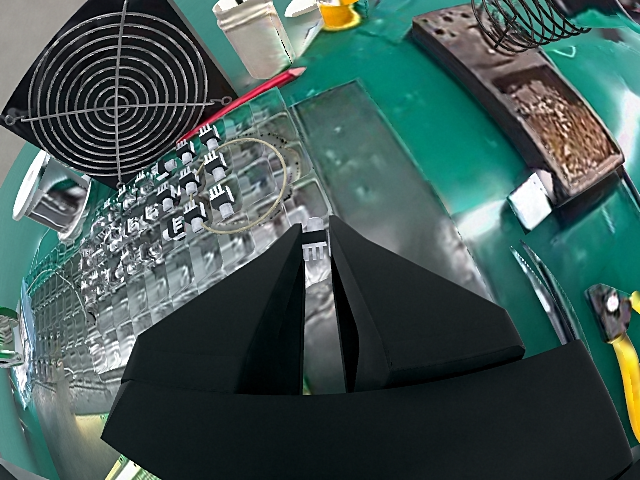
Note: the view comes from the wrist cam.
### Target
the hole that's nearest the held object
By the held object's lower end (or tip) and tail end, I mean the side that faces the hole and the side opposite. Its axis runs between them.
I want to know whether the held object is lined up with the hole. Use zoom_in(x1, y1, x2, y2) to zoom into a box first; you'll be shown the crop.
zoom_in(260, 180, 400, 320)
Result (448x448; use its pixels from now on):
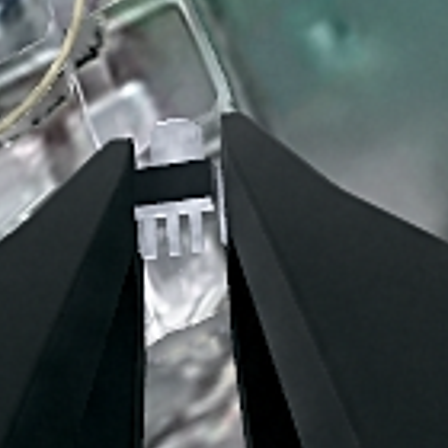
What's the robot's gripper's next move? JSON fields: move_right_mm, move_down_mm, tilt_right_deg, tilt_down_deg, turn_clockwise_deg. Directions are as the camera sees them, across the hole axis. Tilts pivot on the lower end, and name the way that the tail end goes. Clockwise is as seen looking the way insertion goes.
{"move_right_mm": -1.0, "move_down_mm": -1.3, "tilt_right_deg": -1, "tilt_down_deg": 1, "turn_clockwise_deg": 0}
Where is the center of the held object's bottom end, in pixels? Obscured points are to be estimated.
(190,206)
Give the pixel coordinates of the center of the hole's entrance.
(202,217)
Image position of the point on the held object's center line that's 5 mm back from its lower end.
(179,194)
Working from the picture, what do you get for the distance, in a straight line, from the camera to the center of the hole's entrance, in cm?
11.9 cm
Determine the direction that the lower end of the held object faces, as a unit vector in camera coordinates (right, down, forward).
[0.24, 0.29, 0.93]
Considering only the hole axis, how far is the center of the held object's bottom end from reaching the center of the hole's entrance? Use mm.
11 mm
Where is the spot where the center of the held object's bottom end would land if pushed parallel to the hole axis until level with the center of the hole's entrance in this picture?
(209,226)
